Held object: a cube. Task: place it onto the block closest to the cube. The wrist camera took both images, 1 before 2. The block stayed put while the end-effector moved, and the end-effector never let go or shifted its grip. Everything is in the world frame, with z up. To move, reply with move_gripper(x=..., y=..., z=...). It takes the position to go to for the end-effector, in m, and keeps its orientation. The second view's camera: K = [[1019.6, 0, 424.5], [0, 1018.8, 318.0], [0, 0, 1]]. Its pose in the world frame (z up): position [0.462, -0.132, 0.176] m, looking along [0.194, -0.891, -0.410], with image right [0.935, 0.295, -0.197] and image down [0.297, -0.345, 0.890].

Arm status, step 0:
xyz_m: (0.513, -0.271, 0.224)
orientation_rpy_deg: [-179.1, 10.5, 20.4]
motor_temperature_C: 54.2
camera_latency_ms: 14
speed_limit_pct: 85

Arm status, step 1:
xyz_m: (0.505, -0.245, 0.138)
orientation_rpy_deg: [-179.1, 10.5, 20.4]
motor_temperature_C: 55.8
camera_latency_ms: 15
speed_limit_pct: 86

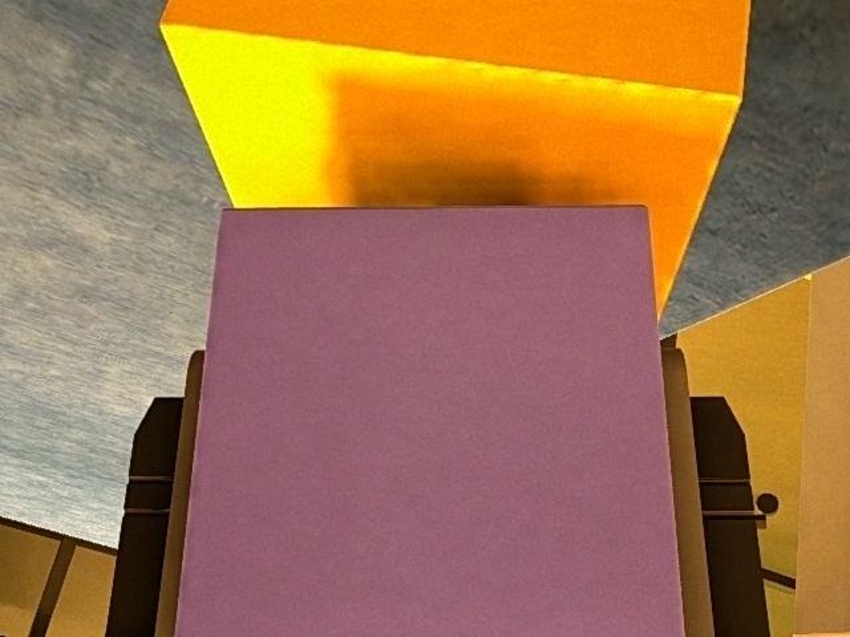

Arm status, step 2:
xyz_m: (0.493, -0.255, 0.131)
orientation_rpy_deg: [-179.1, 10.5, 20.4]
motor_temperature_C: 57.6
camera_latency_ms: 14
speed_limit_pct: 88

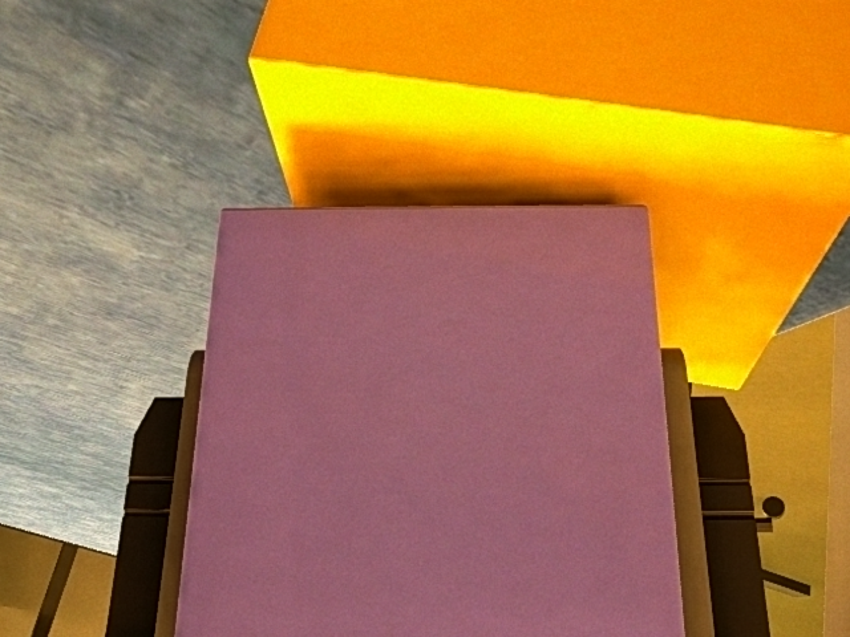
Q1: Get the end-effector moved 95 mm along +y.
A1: move_gripper(x=0.493, y=-0.160, z=0.131)
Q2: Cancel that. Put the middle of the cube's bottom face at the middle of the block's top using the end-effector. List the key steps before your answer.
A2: Now at (0.493, -0.255, 0.131)
Move by (0.011, 0.007, -0.007)
x: 0.493 + 0.011 = 0.504
y: -0.255 + 0.007 = -0.248
z: 0.131 - 0.007 = 0.124
Answer: move_gripper(x=0.504, y=-0.248, z=0.124)
